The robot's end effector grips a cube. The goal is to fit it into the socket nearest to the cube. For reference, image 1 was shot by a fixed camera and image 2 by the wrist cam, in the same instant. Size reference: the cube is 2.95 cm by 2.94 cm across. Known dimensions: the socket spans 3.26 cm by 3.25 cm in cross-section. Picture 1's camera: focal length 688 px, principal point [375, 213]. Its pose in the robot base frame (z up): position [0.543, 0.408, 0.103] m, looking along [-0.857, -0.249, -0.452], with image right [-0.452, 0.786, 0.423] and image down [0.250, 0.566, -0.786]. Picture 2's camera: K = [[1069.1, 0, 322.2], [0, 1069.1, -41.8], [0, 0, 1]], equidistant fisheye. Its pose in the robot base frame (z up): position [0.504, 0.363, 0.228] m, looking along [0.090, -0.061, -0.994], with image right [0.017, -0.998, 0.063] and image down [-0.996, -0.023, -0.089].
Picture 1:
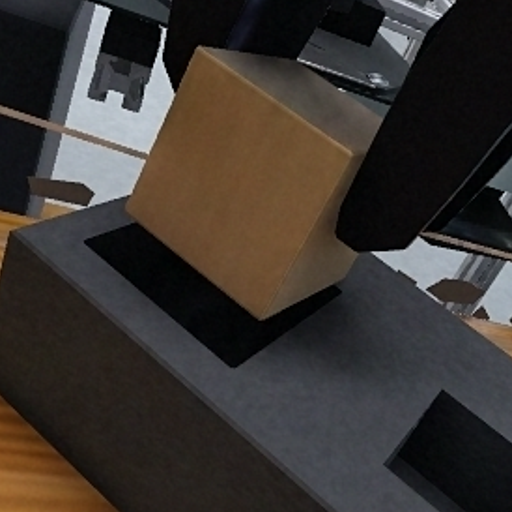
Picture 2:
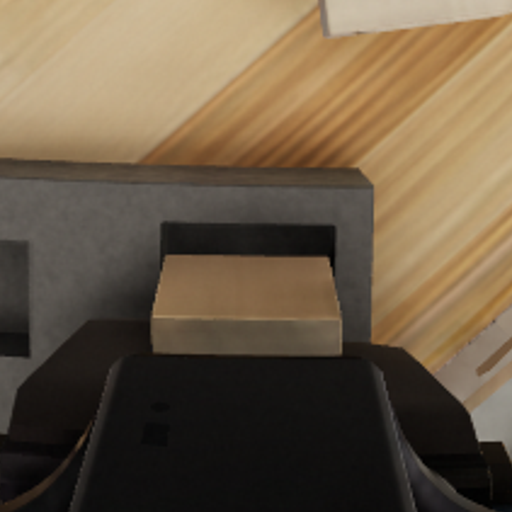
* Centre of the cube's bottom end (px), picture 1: [241, 248]
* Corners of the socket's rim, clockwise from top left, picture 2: [160, 221], [336, 224], [333, 391], [160, 388]
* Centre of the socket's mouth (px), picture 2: [247, 308]
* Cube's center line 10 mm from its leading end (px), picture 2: [246, 351]
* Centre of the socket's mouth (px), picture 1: [223, 268]
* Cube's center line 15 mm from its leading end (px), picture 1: [279, 176]

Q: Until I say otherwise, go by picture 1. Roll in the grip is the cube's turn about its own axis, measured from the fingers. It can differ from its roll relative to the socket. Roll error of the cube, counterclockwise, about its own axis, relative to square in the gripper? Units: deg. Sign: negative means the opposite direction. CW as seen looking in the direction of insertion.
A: 1
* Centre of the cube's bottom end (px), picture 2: [246, 329]
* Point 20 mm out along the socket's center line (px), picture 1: [264, 173]

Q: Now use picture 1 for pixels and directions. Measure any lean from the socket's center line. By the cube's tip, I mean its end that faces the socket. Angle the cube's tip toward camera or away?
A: away

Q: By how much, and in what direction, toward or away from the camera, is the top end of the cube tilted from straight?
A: 8° away from the camera
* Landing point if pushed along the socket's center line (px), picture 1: [235, 263]

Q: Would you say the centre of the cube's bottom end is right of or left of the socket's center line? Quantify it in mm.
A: Right, 1.5 mm
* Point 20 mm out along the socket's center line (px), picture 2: [246, 336]
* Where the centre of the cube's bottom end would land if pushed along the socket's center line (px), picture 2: [246, 324]

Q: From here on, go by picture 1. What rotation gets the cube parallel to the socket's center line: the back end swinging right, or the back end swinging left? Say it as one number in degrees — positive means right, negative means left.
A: -4

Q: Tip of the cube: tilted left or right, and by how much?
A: Left by 4°

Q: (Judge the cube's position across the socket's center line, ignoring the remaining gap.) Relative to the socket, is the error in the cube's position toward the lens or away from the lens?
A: Away from the lens

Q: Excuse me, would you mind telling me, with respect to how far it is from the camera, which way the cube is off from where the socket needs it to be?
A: Too far from the camera
